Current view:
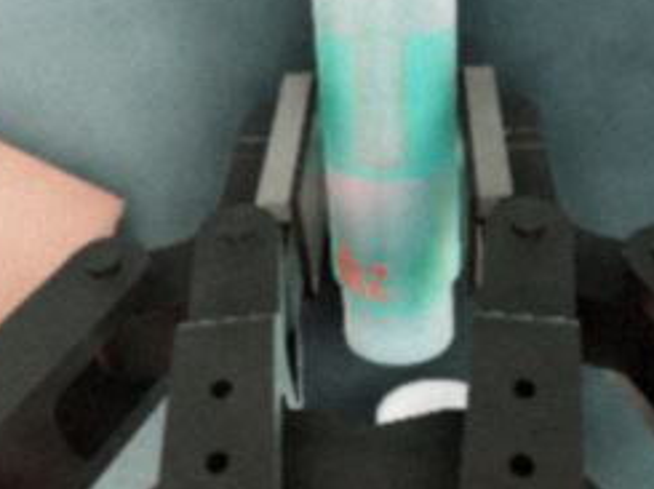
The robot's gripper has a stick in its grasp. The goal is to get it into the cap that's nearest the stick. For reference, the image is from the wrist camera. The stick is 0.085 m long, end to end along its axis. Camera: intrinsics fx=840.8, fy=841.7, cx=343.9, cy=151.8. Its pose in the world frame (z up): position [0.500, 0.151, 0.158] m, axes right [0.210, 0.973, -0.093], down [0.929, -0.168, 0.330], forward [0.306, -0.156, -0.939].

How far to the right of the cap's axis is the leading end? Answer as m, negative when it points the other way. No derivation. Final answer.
-0.0066
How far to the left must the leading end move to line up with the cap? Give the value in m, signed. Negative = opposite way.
-0.0066
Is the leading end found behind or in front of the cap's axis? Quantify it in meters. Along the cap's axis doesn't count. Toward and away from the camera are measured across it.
behind, 0.0021 m
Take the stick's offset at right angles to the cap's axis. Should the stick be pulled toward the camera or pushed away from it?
pulled
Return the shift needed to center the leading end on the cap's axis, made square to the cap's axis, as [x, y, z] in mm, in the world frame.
[0.9, 6.6, 1.9]
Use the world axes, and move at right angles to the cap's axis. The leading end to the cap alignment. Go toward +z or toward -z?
+z
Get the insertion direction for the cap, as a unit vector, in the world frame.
[0.99, -0.14, 0.00]
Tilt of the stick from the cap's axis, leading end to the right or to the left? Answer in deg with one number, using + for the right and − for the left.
-1
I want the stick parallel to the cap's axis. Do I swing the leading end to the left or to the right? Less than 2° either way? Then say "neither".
neither
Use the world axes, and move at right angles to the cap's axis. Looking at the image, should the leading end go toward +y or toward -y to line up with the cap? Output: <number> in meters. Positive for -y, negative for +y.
-0.0066
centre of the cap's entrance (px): (436, 413)
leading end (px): (399, 334)
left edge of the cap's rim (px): (382, 415)
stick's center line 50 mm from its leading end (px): (388, 95)
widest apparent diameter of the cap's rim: 106 px
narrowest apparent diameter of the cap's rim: 65 px
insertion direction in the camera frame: [0.07, 0.94, 0.32]
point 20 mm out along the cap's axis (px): (432, 328)
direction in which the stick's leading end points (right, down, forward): [0.06, 0.94, 0.35]
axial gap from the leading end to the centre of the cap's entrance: 0.0175 m
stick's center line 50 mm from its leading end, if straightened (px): (384, 93)
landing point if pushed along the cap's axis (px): (403, 408)
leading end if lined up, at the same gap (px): (433, 339)
